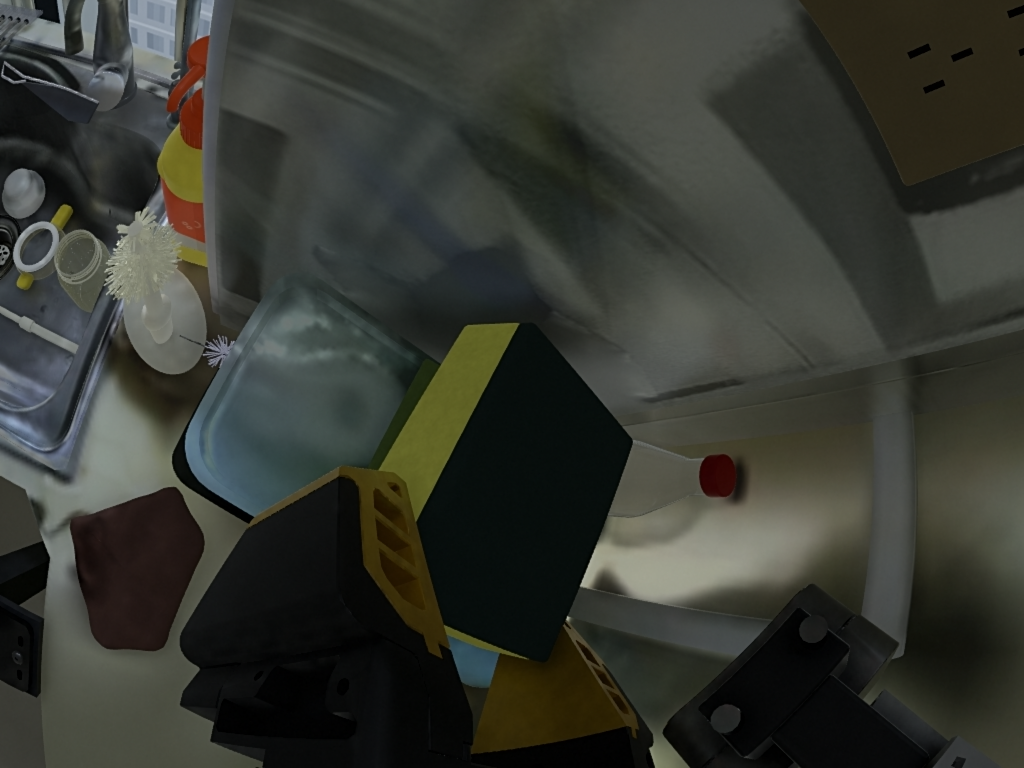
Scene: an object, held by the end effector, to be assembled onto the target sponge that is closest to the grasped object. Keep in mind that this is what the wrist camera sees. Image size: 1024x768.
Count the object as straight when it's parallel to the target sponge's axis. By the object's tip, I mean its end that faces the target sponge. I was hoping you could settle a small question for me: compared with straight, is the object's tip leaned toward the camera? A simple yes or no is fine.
Yes
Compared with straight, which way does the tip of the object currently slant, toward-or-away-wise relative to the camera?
Toward the camera
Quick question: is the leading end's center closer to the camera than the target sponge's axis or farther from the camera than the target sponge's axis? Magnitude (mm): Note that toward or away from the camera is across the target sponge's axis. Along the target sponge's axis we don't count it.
closer, 11 mm
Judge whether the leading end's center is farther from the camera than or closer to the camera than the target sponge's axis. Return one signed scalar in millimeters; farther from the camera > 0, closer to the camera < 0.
-11
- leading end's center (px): [480, 491]
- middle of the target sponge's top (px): [449, 489]
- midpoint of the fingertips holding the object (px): [468, 553]
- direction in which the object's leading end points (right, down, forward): [-0.74, 0.13, 0.66]
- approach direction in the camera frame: [-0.55, 0.17, 0.82]
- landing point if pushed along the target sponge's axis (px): [427, 488]
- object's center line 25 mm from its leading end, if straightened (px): [519, 494]
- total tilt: 14°
